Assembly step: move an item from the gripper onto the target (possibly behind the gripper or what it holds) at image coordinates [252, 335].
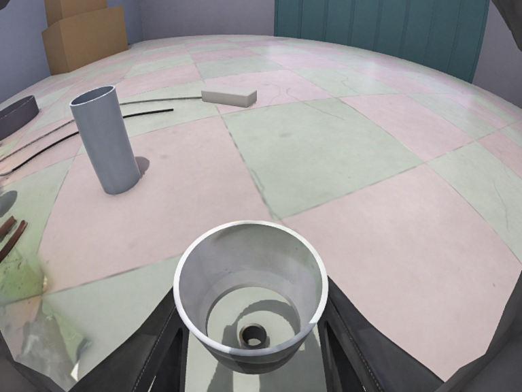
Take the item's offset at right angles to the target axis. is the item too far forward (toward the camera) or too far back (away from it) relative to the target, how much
too far forward, 3.2 mm
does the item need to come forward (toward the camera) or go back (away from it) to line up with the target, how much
back, 3.2 mm
